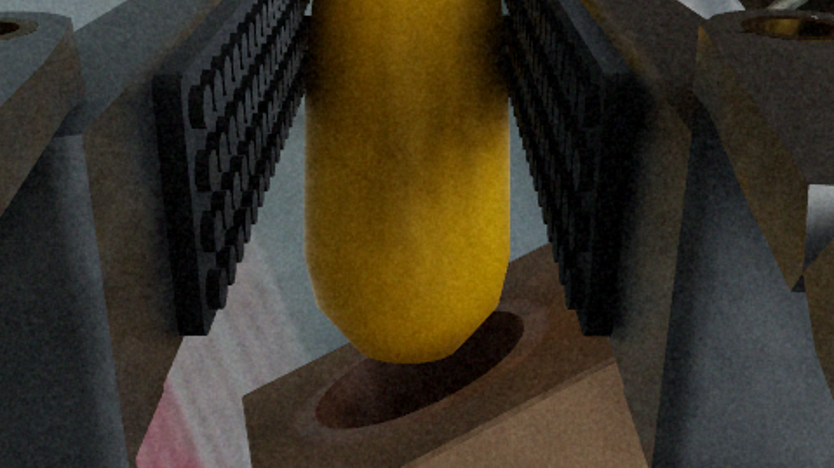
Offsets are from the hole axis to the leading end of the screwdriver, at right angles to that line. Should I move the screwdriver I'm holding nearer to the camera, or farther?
I should move it farther.
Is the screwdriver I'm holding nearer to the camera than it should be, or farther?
It's nearer than it should be.
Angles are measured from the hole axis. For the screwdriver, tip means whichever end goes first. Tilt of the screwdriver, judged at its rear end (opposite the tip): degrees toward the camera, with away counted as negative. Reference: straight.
4.8°
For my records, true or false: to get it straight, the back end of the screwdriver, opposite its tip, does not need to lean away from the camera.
False
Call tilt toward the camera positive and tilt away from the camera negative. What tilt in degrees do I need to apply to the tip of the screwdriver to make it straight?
+4.8°
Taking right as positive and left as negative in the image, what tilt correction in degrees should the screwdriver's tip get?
23.0°
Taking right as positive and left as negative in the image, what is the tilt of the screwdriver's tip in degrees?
-23.0°
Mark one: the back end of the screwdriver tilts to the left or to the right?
right
